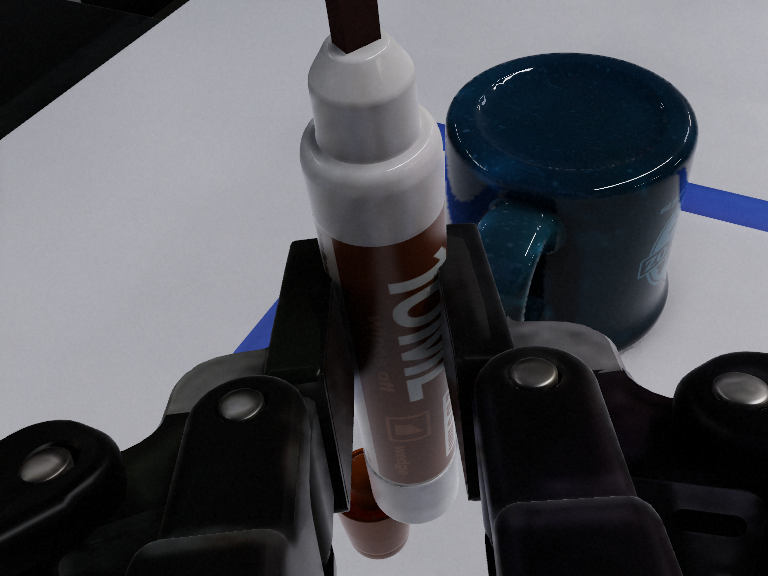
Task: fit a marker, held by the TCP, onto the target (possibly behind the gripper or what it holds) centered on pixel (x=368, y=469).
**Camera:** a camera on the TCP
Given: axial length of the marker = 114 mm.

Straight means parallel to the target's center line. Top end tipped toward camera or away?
toward

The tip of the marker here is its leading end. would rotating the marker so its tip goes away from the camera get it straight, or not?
no

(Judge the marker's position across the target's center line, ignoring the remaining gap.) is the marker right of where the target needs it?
yes

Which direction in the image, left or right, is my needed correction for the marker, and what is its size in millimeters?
Left, 9.3 mm

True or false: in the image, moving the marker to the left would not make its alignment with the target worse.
True

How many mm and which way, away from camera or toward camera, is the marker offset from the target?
7.1 mm toward the camera.
